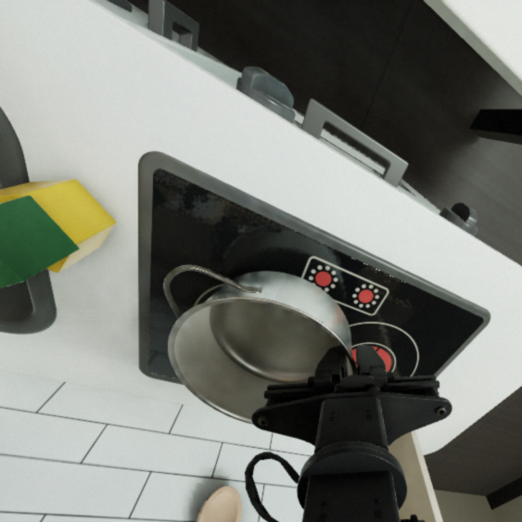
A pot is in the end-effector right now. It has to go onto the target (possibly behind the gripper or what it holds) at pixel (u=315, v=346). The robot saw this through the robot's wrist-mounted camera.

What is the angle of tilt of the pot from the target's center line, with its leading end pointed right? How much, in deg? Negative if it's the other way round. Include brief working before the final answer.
Leading end at (284, 331)
50 mm back along its center line: (267, 376)
If it were straight, that would be at (276, 376)
The difference has a component of 9.6 px left
At about 1.56 px/mm, that's 9.6 / 1.56 = 6.2 mm
Its tail end leans asin(6.2 / 50) = 7° that way, so its leading end points right
Final answer: +7

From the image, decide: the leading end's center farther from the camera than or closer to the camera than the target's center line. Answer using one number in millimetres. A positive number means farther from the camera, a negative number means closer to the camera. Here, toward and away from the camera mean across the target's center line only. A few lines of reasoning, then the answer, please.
Leading end at (284, 331), target at (315, 346)
Gap along the axis ≈ 13.7 mm
Pushed straight on, it lands at (285, 321)
Its miss has a component of 21.9 px closer to the camera
Scale that way ≈ 0.9 px/mm
Offset = 21.9 / 0.9 = 24.3 mm
Final answer: -24.3

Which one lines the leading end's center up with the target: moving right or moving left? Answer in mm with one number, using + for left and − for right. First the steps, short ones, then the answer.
Leading end at (284, 331), target at (315, 346)
Gap along the axis ≈ 13.7 mm
Pushed straight on, it lands at (285, 321)
Its miss has a component of 31.9 px left
Scale that way ≈ 1.16 px/mm
Offset = 31.9 / 1.16 = 27.5 mm
Final answer: -27.5
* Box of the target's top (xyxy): [147, 164, 486, 424]
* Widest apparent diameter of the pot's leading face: 127 px
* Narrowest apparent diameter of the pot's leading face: 94 px
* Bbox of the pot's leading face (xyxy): [221, 274, 344, 373]
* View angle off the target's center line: 40 degrees
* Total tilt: 7 degrees
